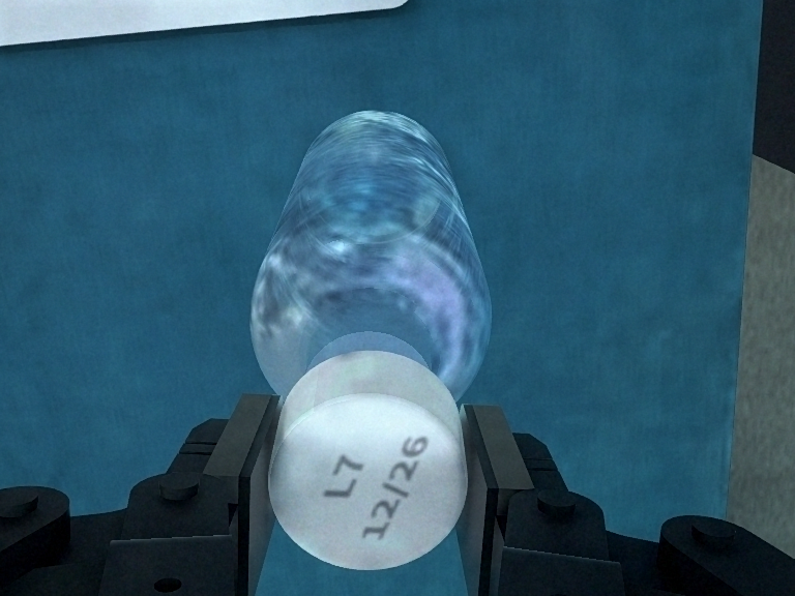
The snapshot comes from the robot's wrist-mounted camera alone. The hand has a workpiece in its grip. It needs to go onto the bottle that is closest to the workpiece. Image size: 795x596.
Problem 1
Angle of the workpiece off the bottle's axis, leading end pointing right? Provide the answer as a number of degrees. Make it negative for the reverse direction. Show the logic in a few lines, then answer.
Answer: Leading end at (370, 434)
10 mm back along its center line: (369, 463)
If it were straight, that would be at (369, 464)
The difference has a component of 0.4 px left
At about 6.08 px/mm, that's 0.4 / 6.08 = 0.1 mm
Its rear end leans asin(0.1 / 10) = 1° that way, so its leading end points right
Answer: 1
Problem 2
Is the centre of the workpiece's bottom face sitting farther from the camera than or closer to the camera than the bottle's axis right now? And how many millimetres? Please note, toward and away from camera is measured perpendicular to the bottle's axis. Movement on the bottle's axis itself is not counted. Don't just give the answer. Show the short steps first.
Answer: Leading end at (370, 434), bottle at (368, 392)
Gap along the axis ≈ 20.5 mm
Pushed straight on, it lands at (370, 383)
Its miss has a component of 8.7 px closer to the camera
Scale that way ≈ 4.57 px/mm
Offset = 8.7 / 4.57 = 1.9 mm
Answer: Closer, 1.9 mm
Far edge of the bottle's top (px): (368, 450)
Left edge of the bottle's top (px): (302, 391)
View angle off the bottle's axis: 26°
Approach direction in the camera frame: [-0.02, -0.34, 0.94]
